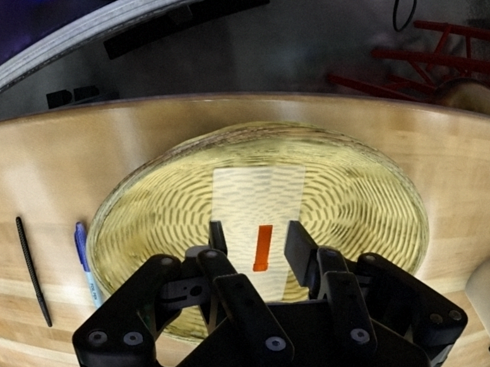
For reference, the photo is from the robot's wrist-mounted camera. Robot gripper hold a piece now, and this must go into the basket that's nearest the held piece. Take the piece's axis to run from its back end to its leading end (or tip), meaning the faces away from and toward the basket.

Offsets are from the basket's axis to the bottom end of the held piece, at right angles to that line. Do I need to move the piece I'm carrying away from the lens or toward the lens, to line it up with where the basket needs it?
I need to move it away from the lens.
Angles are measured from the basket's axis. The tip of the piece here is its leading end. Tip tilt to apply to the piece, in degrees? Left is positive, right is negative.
-8°
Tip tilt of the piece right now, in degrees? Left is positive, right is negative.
+8°
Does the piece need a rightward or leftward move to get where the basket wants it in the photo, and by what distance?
Rightward, 6.8 mm
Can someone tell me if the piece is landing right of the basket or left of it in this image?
It's landing left of it.
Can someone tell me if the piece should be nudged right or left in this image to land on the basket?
It should be nudged right.
